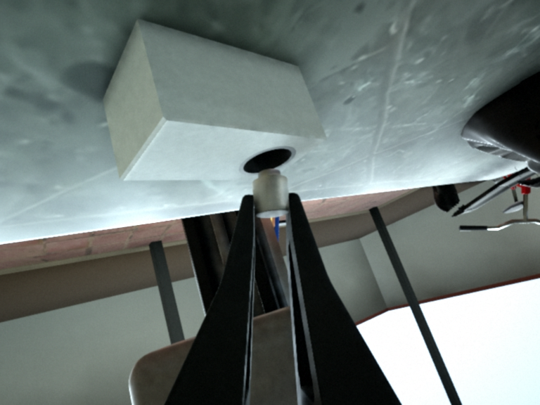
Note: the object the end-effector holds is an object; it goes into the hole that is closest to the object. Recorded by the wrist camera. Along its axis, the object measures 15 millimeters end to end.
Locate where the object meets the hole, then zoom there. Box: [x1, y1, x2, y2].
[220, 130, 330, 240]
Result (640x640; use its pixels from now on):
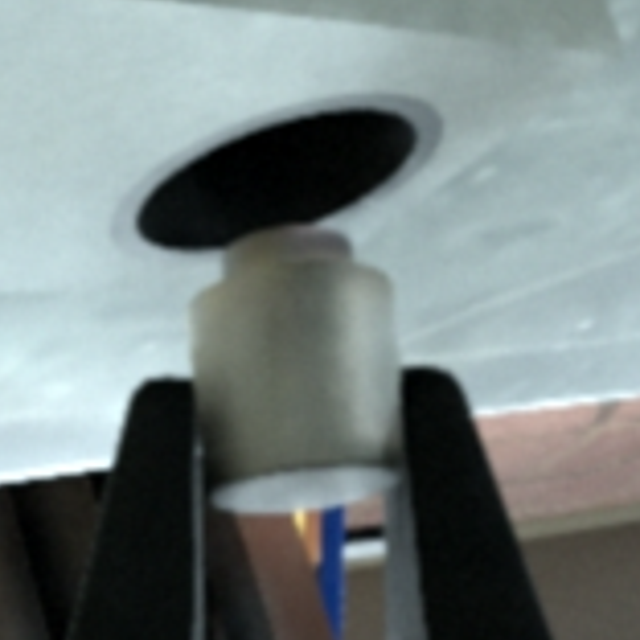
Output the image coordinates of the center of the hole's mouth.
x=277, y=184
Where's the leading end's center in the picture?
x=284, y=247
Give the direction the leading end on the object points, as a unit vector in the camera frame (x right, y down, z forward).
[-0.11, -0.96, 0.26]
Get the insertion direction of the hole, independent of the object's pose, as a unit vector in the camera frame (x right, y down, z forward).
[-0.30, -0.92, 0.26]
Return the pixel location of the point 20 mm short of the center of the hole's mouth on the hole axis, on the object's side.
x=391, y=519
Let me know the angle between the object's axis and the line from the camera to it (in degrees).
70°
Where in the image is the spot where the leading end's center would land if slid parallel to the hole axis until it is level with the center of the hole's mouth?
x=278, y=226
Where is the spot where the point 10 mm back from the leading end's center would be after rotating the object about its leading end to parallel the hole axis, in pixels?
x=337, y=404
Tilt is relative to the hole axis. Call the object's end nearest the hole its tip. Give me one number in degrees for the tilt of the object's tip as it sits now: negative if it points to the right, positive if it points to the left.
-11°
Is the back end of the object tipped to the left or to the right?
left
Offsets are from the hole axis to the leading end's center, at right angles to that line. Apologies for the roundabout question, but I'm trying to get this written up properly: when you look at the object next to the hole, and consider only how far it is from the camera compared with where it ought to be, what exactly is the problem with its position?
It's too far from the camera
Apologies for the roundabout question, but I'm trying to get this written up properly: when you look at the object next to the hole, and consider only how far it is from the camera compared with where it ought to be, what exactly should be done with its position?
Move it closer to the camera
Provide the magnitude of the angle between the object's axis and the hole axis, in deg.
11°
